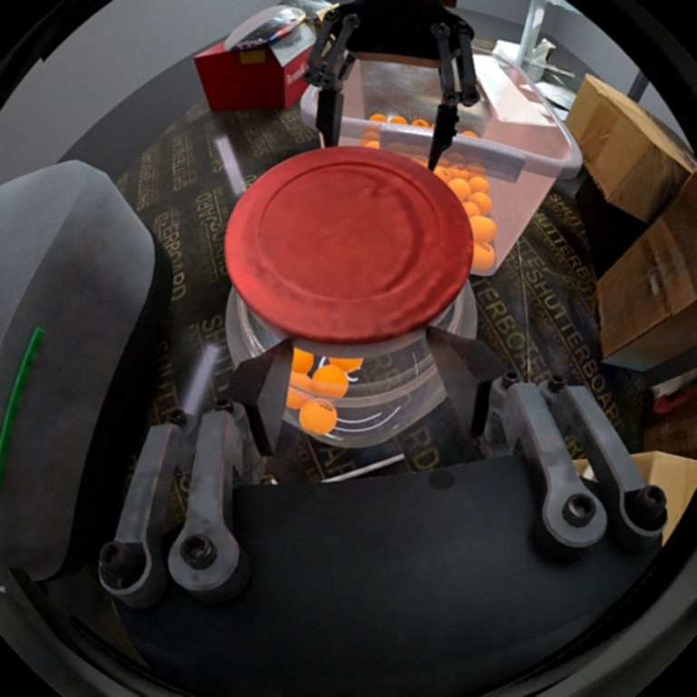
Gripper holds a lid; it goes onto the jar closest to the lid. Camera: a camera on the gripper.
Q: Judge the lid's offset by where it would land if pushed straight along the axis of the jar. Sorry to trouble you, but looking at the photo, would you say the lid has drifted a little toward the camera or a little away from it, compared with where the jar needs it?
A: away
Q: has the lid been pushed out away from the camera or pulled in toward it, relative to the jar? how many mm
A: pushed out away from the camera, 8.4 mm
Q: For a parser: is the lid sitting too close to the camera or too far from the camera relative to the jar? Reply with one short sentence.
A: It is too far from the camera.
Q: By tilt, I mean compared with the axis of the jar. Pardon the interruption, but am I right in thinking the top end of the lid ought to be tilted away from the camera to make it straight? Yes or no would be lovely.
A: Yes
